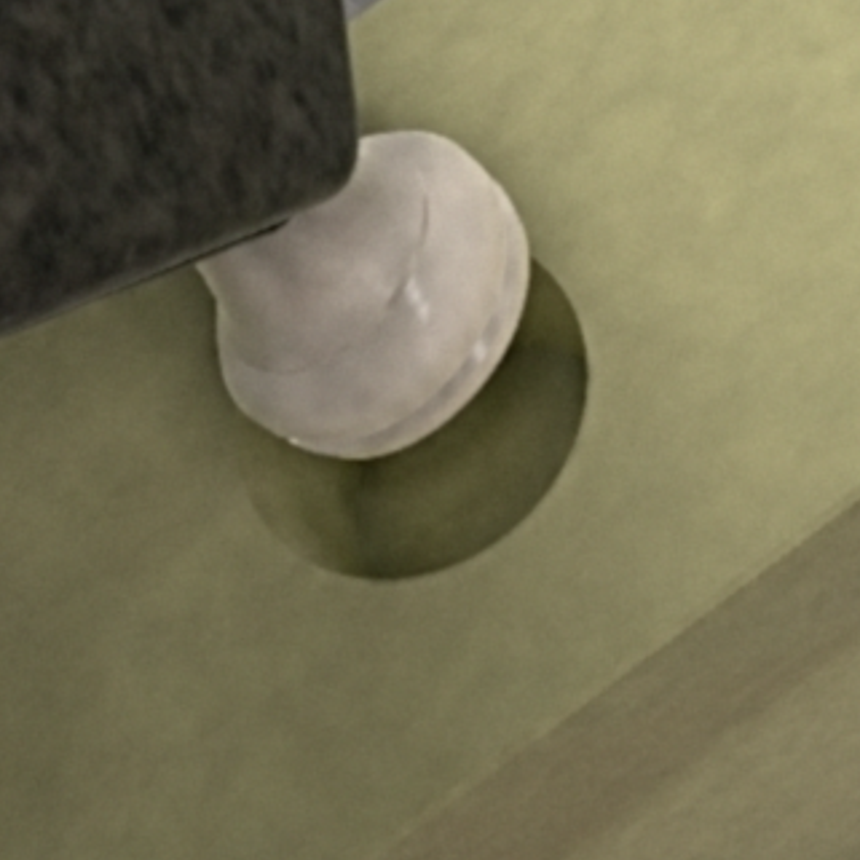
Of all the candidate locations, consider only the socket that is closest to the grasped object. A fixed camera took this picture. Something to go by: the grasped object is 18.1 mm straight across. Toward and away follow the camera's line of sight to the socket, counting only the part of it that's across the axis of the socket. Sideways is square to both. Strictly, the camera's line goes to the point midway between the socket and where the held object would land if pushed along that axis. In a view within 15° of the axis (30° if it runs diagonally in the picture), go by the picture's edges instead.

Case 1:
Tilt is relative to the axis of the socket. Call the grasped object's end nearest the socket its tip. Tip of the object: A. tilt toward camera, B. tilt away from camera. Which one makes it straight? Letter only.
B
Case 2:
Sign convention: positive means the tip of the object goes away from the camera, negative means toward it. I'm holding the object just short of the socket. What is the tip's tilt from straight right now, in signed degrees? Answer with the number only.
-15
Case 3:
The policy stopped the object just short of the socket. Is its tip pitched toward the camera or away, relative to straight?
Its tip is pitched toward the camera.
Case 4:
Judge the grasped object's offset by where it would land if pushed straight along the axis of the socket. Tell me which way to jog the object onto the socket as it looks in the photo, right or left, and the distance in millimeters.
Left, 2.8 millimeters
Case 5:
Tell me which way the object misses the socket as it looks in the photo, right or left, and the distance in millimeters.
Right, 2.8 millimeters
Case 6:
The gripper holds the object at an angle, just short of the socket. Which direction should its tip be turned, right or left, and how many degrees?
Left, 8 degrees
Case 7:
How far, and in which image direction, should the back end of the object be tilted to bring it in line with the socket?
8° to the right
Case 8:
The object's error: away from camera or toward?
Away from the camera.
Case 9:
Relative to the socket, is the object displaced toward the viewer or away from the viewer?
Away from the viewer
